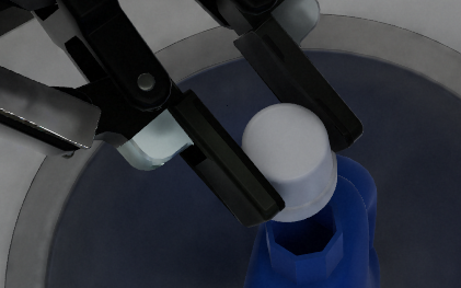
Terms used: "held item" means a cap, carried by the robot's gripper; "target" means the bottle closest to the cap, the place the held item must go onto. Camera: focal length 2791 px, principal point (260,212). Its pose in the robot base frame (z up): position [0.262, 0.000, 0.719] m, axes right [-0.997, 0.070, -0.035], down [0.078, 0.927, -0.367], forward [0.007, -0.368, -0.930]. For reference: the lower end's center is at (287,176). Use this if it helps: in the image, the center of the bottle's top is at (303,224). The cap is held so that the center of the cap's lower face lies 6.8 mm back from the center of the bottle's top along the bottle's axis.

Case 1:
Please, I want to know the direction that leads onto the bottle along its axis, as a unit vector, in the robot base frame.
[0.00, 0.00, -1.00]
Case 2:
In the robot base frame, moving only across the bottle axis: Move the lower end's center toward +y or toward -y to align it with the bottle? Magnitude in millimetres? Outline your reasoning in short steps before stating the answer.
Move to the right ≈ 3.4 mm, along [-1.00, 0.02, 0.00]
Move away from the viewer ≈ -10.7 mm, along [-0.02, -1.00, 0.00]
y: 3.4 × 0.02 + -10.7 × -1.0 = 10.8 mm
=> +y, 10.8 mm
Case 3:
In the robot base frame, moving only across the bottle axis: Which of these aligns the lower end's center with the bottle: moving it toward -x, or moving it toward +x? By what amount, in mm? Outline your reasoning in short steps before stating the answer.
Move to the right ≈ 3.4 mm, along [-1.00, 0.02, 0.00]
Move away from the viewer ≈ -10.7 mm, along [-0.02, -1.00, 0.00]
x: 3.4 × -1.0 + -10.7 × -0.02 = -3.2 mm
=> -x, 3.2 mm
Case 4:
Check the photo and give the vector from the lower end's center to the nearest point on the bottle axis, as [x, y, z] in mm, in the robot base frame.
[-3.2, 10.8, 0.0]
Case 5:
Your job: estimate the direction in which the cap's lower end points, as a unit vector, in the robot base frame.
[0.00, -0.01, -1.00]
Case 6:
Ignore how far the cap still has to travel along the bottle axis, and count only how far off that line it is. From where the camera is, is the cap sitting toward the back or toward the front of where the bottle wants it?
back
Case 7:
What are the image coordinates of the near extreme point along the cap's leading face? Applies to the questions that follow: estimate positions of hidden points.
(290,222)
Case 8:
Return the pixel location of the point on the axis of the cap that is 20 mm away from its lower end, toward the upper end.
(285,145)
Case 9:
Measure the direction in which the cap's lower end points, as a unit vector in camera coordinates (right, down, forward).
[0.03, 0.36, 0.93]
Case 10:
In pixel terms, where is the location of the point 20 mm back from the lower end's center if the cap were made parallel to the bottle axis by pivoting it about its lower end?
(285,145)
